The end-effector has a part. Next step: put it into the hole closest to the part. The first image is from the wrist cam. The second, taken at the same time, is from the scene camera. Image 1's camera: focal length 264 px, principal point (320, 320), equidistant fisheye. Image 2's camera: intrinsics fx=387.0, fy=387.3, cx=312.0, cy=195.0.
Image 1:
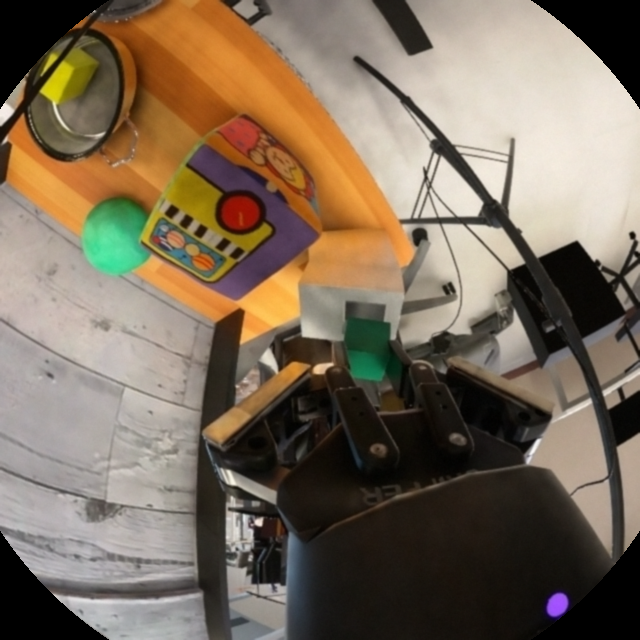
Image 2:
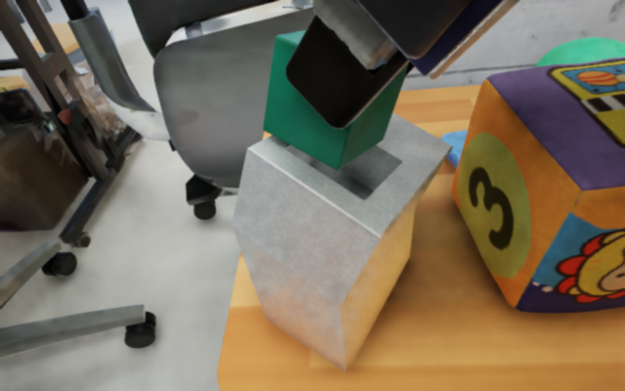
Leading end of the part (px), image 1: (366, 333)
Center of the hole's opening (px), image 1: (364, 320)
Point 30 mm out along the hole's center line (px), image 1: (361, 349)
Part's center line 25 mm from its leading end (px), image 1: (363, 361)
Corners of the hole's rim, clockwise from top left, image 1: (343, 300), (389, 304), (383, 338), (341, 334)
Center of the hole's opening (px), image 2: (346, 155)
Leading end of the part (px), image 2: (325, 135)
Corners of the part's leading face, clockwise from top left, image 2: (261, 130), (315, 107), (383, 140), (337, 171)
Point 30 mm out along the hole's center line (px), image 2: (381, 72)
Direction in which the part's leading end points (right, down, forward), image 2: [-0.19, 0.78, 0.60]
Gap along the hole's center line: 4 mm
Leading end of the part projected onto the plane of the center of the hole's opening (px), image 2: (321, 144)
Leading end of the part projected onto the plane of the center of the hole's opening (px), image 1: (366, 330)

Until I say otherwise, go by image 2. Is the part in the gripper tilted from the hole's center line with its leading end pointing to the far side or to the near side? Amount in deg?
Near side, 3°

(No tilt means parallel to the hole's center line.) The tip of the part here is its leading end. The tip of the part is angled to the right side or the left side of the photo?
It is angled to the right side.

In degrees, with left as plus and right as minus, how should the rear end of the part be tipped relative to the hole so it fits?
-6°

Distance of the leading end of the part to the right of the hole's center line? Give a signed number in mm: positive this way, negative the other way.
-9

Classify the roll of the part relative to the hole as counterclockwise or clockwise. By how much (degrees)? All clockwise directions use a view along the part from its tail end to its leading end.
Clockwise, 3°

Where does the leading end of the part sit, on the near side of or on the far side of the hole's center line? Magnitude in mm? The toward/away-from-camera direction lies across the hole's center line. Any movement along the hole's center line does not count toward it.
0 mm
